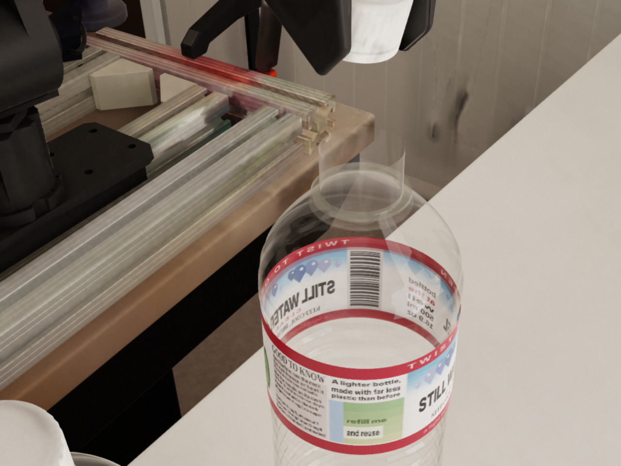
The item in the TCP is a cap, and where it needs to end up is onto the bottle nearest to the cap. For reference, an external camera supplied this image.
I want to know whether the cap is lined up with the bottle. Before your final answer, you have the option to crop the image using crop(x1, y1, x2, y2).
crop(120, 0, 460, 340)
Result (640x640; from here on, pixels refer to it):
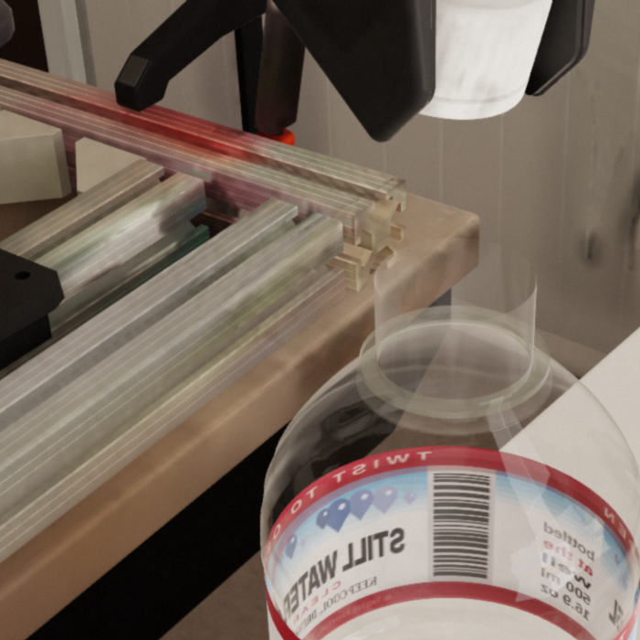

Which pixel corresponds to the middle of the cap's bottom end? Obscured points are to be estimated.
[426, 61]

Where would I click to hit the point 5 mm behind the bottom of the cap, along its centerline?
[435, 29]

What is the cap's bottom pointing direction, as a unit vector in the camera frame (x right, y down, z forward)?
[-0.21, 0.72, 0.66]

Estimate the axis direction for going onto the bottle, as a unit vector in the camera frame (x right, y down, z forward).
[0.03, 0.80, 0.60]

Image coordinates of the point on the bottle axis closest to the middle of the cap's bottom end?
[456, 67]

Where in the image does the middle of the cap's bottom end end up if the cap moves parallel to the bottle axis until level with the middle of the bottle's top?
[428, 347]

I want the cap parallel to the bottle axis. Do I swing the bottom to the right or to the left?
right

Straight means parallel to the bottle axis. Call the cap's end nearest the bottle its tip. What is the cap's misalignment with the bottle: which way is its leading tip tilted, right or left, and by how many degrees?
Left, 14 degrees

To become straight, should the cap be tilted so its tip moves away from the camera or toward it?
It should be tilted so its tip moves toward the camera.

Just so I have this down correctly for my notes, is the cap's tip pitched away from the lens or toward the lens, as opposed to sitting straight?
Away

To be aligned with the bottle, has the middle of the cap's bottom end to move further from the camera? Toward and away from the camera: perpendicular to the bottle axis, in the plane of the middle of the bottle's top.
no

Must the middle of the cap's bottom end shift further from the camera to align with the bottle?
no

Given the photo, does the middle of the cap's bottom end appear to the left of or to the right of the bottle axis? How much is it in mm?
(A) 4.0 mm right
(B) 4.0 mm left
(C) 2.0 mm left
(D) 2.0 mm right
B

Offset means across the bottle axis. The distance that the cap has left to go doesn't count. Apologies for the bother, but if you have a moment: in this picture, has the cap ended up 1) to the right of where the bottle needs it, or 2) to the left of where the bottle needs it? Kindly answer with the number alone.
2
